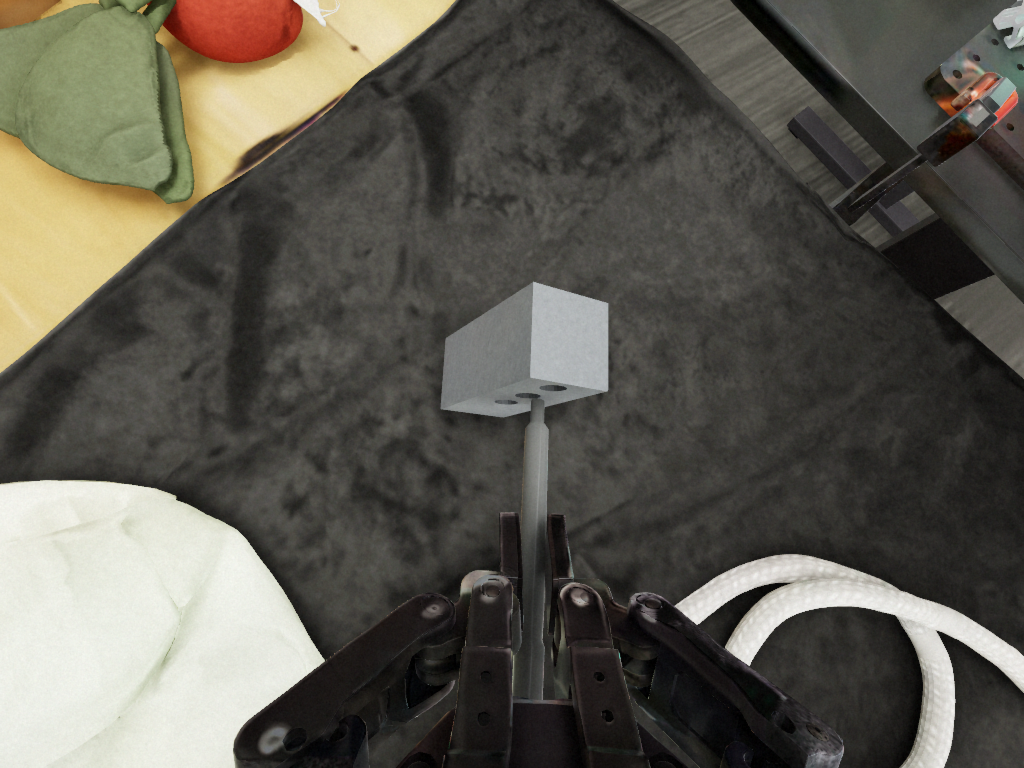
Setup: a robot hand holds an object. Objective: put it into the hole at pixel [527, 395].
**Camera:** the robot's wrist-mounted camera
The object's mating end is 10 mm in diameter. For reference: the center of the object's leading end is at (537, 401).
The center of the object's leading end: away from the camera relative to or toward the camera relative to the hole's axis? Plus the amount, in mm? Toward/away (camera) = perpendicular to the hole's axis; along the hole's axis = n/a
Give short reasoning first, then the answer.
Leading end at (537, 401), hole at (527, 395)
Gap along the axis ≈ 1.3 mm
Pushed straight in, it lands at (537, 398)
Its miss has a component of 2.6 px away from the camera
Scale that way ≈ 0.47 px/mm
Offset = 2.6 / 0.47 = 5.5 mm
Answer: Away, 5.5 mm

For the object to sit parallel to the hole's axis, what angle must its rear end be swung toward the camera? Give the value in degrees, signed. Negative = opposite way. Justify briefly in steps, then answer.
If it were straight, the object would be seen about 79° from end-on
It's seen about 65° from end-on
Its rear end leans 79 - 65 = 14° toward the camera, so its leading end points away from the camera
Answer: -14

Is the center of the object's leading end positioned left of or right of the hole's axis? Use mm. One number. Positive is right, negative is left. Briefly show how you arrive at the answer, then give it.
Leading end at (537, 401), hole at (527, 395)
Gap along the axis ≈ 1.3 mm
Pushed straight in, it lands at (537, 398)
Its miss has a component of 10.2 px right
Scale that way ≈ 2.31 px/mm
Offset = 10.2 / 2.31 = 4.4 mm
Answer: 4.4

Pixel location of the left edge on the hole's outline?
(514, 395)

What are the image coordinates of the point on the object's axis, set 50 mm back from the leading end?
(533, 516)

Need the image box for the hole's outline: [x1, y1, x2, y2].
[514, 393, 540, 398]

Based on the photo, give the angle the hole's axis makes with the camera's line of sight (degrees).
78°

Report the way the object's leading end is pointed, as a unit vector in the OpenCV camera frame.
[0.06, -0.89, 0.46]

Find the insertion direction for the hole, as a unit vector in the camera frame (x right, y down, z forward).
[0.04, -0.97, 0.23]

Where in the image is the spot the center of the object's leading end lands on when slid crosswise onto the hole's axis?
(527, 398)
